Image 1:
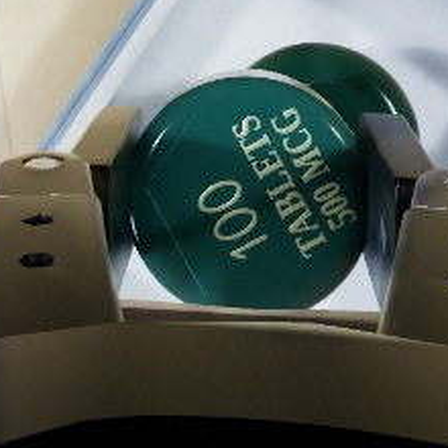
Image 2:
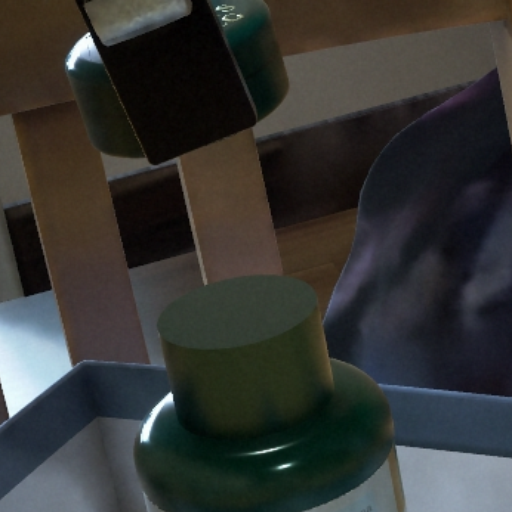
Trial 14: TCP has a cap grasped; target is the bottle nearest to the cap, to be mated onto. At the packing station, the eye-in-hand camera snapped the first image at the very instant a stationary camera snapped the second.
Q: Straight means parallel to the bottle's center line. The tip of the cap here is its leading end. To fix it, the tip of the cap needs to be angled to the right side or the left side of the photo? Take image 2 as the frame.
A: It needs to be angled to the left side.
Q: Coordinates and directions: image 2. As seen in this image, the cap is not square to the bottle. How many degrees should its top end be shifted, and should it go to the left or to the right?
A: 5 degrees, to the right
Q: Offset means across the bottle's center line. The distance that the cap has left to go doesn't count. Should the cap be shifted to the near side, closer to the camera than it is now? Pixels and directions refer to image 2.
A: Yes
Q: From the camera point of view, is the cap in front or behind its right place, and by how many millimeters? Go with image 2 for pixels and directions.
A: Behind, 17.1 mm
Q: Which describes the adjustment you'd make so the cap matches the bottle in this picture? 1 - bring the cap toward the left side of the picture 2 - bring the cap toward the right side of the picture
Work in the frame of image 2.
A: 2
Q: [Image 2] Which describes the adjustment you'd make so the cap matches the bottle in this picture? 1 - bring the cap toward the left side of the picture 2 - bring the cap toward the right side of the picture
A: 2
